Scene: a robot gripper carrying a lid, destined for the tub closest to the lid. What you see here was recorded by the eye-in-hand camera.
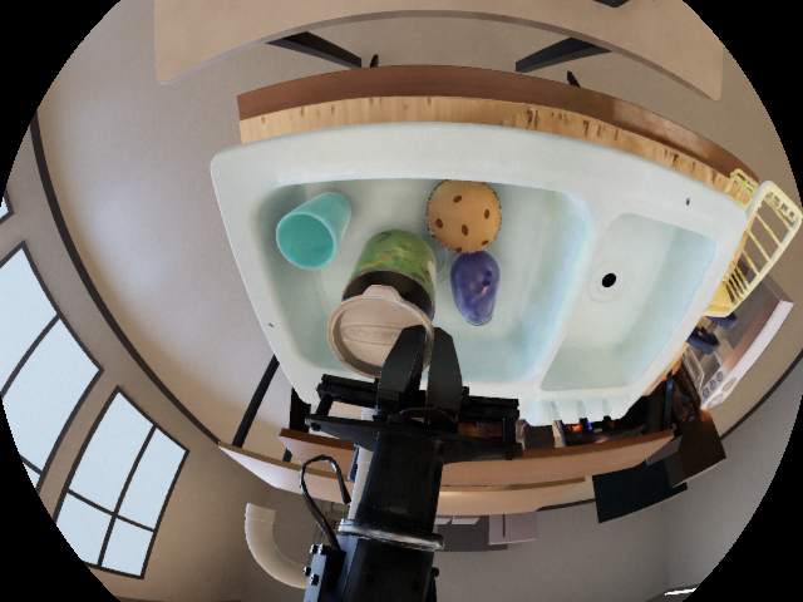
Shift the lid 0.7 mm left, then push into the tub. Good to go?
Not yet. Swing the lid's tail end 3° right and 9° away from the camera, pivoting on its leading end. Then make that move, and push it straight in.
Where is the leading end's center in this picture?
(383, 332)
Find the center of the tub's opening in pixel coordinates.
(387, 308)
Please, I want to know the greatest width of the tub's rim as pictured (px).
89 px
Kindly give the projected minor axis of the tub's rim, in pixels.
67 px
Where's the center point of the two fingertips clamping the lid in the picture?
(429, 340)
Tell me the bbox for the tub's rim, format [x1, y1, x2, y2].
[344, 270, 432, 339]
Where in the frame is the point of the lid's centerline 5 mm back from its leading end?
(381, 337)
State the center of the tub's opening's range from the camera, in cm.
18.7 cm
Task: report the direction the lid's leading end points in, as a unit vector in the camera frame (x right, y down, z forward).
[0.14, -0.50, 0.86]
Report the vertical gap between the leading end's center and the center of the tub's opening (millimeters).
22.1 mm
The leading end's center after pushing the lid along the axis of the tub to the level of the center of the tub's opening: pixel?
(388, 308)
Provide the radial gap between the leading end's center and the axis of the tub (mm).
0.7 mm
